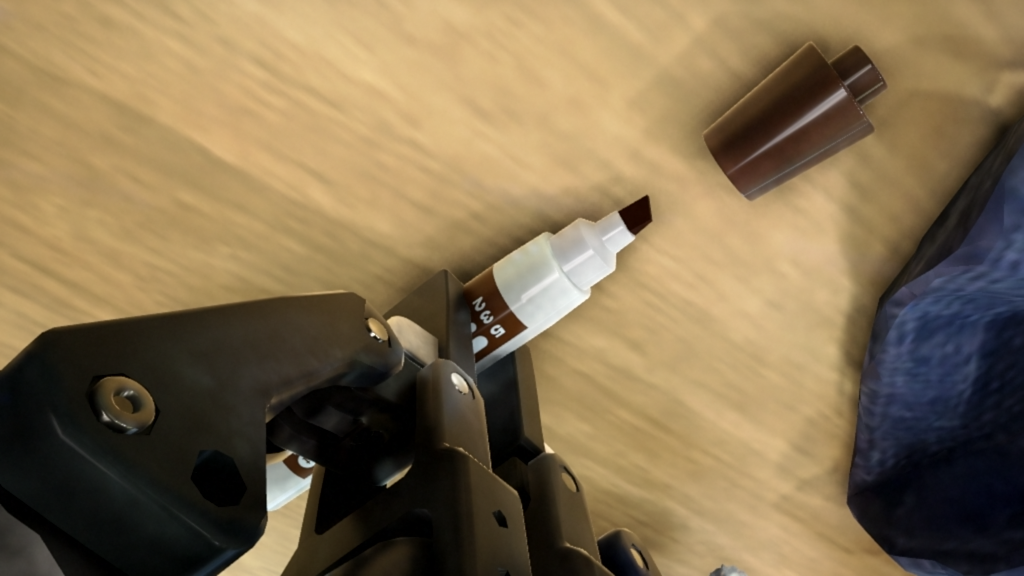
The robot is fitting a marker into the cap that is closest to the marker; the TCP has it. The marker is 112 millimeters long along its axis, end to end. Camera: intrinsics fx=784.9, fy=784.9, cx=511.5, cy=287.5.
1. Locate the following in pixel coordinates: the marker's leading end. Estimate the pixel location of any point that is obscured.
(652, 202)
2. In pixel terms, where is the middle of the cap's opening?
(727, 167)
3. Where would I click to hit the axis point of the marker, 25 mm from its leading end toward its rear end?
(549, 273)
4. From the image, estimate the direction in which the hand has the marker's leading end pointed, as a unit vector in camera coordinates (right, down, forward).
[0.78, -0.54, -0.32]
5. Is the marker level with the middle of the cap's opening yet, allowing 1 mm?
no
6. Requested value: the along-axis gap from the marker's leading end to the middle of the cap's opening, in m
0.0152 m
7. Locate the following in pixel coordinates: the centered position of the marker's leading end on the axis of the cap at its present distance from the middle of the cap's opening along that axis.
(659, 215)
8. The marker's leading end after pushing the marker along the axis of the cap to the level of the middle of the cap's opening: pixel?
(719, 154)
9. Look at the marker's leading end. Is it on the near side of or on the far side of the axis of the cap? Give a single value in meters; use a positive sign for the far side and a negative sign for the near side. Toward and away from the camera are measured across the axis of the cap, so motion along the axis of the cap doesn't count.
0.0019
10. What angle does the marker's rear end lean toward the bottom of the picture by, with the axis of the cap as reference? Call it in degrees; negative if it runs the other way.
-1.0
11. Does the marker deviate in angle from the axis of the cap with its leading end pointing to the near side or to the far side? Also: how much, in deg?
far side, 6.3 degrees
